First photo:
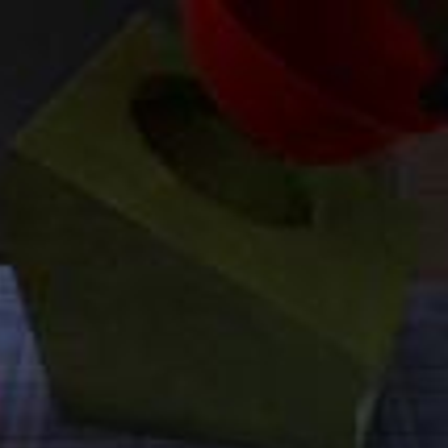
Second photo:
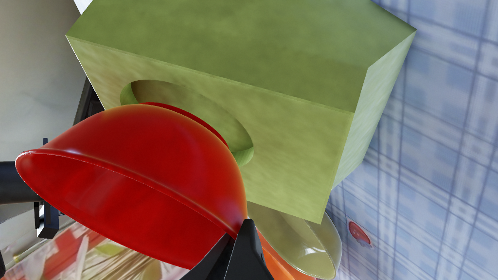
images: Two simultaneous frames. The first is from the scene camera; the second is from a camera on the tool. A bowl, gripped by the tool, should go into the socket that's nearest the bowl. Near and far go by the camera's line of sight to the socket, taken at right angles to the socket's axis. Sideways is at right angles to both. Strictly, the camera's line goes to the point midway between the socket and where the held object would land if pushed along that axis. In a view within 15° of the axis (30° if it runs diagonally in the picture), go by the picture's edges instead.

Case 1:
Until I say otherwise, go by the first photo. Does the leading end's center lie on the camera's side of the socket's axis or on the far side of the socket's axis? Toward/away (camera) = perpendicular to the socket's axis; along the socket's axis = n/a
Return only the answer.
Far side

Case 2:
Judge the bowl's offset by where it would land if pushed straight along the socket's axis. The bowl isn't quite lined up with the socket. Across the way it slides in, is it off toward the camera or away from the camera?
away

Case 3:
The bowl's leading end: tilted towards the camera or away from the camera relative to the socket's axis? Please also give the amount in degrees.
0°

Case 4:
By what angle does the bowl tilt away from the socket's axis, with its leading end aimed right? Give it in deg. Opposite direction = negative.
-1
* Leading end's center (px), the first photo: (272, 115)
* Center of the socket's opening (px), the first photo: (234, 151)
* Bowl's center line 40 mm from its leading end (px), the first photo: (317, 34)
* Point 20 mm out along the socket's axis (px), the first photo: (254, 112)
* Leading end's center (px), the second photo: (179, 137)
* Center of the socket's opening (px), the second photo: (186, 128)
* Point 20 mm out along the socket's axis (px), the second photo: (170, 159)
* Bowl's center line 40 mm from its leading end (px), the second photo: (143, 207)
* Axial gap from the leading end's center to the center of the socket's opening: 14.5 mm
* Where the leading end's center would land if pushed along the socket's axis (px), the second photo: (191, 114)
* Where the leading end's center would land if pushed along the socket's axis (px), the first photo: (257, 142)
